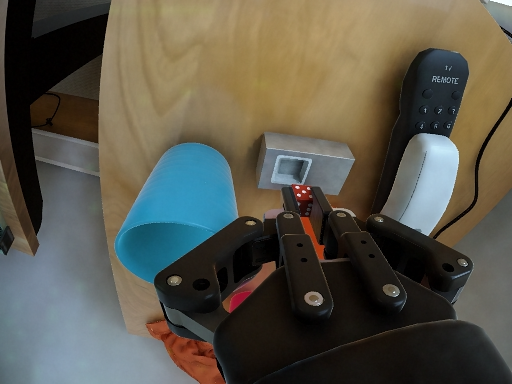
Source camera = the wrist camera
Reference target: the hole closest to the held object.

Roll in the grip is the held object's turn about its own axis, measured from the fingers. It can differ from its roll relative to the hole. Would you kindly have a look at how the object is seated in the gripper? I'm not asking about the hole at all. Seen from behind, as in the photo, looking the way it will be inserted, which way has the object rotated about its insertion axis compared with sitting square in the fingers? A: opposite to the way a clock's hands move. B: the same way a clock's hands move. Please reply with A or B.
B

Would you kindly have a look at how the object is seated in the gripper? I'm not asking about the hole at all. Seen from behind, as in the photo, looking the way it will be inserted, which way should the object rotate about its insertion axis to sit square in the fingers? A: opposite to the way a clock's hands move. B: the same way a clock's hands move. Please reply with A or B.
A

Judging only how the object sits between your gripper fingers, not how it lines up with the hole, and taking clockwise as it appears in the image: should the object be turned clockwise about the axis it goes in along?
No

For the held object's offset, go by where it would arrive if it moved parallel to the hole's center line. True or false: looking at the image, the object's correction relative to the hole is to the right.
False

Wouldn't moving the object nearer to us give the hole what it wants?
Yes
